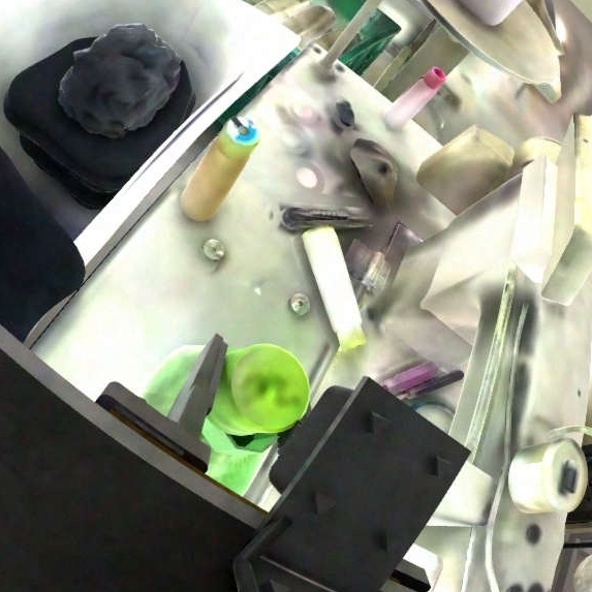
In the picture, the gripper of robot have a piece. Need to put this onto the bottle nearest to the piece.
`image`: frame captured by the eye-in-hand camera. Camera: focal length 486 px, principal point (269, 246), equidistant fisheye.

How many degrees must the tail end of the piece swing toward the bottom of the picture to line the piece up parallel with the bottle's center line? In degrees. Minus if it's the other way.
-1.1
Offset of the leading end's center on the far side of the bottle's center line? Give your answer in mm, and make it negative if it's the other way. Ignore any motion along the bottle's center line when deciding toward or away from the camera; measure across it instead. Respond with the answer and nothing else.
-3.9
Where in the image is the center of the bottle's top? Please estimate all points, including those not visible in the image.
(253, 418)
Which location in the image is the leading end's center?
(238, 392)
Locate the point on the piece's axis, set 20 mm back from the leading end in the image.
(256, 385)
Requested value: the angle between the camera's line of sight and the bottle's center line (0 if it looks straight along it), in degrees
23.2 degrees
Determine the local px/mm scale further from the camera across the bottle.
2.1
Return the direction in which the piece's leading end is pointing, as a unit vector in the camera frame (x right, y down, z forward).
[-0.40, 0.39, 0.83]
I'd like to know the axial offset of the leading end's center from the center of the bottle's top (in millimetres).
3.2 mm
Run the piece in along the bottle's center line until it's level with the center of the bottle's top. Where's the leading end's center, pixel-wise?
(235, 393)
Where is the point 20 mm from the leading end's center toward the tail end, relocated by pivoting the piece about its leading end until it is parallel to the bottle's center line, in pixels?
(256, 384)
